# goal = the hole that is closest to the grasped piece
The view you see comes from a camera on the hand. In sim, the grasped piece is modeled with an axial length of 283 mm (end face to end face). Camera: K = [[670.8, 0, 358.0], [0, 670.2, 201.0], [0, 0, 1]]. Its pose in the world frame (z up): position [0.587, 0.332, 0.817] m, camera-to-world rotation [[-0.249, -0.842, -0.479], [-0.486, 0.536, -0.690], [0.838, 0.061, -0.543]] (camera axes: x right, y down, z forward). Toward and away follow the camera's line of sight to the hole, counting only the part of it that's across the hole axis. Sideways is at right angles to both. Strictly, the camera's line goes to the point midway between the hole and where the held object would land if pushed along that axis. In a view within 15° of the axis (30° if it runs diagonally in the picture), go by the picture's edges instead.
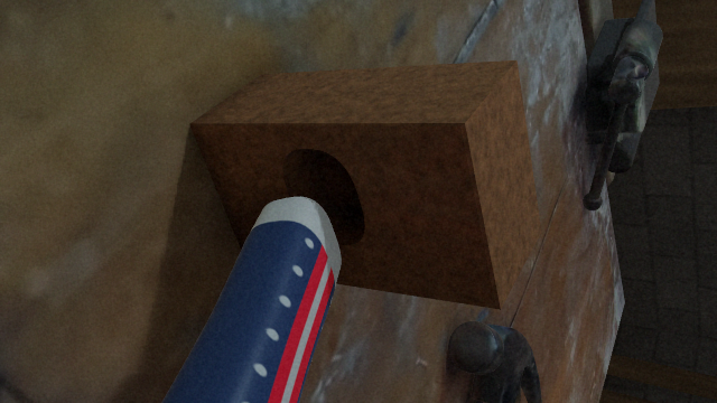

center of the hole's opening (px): (323, 198)
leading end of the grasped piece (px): (305, 232)
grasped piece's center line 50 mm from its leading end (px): (256, 351)
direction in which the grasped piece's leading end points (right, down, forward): [0.17, -0.53, 0.83]
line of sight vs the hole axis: 48°
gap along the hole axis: 13 mm
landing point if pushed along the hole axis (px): (327, 208)
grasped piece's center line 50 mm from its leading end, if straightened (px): (196, 346)

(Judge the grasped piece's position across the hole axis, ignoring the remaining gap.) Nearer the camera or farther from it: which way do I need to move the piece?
Nearer the camera.

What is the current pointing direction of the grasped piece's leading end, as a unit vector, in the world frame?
[0.01, -0.94, -0.34]

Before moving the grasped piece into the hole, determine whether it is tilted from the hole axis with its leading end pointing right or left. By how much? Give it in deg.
left, 13°

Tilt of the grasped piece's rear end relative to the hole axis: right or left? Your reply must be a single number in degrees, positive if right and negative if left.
13

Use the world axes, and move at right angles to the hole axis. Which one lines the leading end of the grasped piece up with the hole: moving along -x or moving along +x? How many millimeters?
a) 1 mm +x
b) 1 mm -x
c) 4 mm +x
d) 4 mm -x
c

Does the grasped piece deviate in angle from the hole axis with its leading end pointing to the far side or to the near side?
far side

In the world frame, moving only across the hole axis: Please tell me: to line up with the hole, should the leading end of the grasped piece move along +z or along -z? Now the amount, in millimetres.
0 mm

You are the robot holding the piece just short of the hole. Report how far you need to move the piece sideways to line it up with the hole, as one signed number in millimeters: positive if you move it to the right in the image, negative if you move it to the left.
-3 mm

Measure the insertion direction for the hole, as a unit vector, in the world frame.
[0.00, -1.00, 0.00]
